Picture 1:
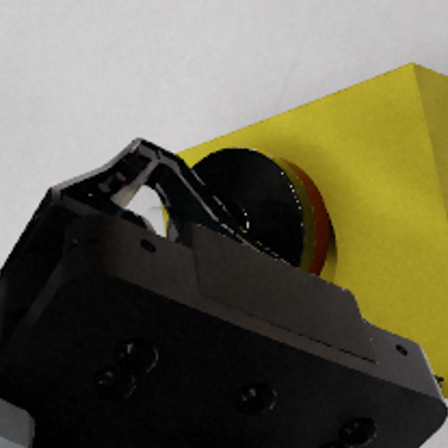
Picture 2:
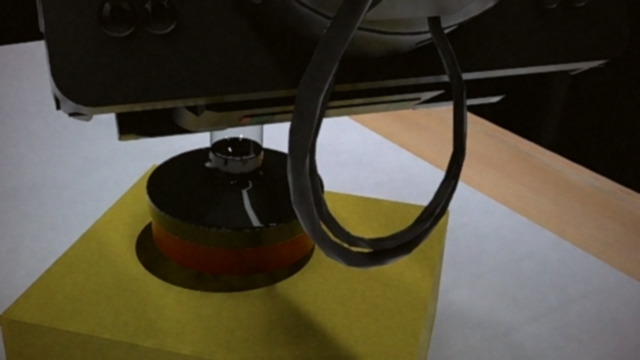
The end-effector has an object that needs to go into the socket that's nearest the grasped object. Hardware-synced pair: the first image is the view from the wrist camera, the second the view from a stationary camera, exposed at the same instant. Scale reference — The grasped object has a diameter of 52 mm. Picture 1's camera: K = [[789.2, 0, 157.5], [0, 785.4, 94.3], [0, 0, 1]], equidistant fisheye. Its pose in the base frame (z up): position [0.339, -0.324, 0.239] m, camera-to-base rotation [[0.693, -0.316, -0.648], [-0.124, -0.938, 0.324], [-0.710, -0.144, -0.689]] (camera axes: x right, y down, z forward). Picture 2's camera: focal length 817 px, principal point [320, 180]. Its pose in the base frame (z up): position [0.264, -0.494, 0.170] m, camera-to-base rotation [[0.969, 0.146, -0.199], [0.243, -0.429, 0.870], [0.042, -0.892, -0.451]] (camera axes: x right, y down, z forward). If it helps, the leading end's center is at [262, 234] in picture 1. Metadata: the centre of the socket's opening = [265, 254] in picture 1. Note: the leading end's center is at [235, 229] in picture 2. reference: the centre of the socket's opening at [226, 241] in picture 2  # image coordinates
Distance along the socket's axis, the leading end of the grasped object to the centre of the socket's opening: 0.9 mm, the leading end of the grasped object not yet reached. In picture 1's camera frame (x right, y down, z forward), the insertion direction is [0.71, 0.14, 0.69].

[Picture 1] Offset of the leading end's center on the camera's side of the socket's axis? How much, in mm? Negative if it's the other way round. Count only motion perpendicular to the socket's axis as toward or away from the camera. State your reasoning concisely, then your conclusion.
Picture 1: leading end at [262, 234], socket at [265, 254]
Picture 2: leading end at [235, 229], socket at [226, 241]
Let g be the gap along the axis, d the offset away from picture 1's camera, and s the offset downward in picture 1
s ≈ -6.5 mm
In picture 1 it looks 0.9 mm out along the axis: 0.61 g + 0.79 d + 0.02 s = 0.9
In picture 2 it looks 2.9 mm across the axis (right is positive): -0.85 d - 0.53 s = 2.9
Solving: g = 0.9 mm, d = 0.6 mm
So: -0.6

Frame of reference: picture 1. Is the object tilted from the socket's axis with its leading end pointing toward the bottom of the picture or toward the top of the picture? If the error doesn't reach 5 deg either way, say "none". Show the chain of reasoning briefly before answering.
Leading end at [262, 234]
30 mm back along its center line: [198, 234]
If it were straight, that would be at [197, 232]
The difference has a component of 1.2 px toward the bottom of the picture
At about 3.51 px/mm, that's 1.2 / 3.51 = 0.3 mm
Its back end leans asin(0.3 / 30) = 1° that way, so its leading end points toward the top of the picture
So: none

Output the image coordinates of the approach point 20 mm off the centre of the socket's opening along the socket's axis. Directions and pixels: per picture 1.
[223, 255]

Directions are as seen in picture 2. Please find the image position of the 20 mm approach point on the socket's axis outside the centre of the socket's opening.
[225, 181]

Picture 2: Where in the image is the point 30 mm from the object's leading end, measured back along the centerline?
[236, 139]

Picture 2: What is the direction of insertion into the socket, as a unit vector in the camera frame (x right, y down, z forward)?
[-0.04, 0.89, 0.45]

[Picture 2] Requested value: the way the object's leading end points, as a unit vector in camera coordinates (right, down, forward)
[-0.06, 0.88, 0.47]

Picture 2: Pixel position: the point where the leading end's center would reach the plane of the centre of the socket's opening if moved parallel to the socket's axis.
[235, 231]

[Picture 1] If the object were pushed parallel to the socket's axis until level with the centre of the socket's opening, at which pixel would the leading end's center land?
[263, 234]

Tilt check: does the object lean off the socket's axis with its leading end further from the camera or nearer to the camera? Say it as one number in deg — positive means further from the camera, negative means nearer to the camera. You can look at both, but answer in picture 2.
1

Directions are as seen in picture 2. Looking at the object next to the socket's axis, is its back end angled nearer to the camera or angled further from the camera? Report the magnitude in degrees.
nearer, 1 deg
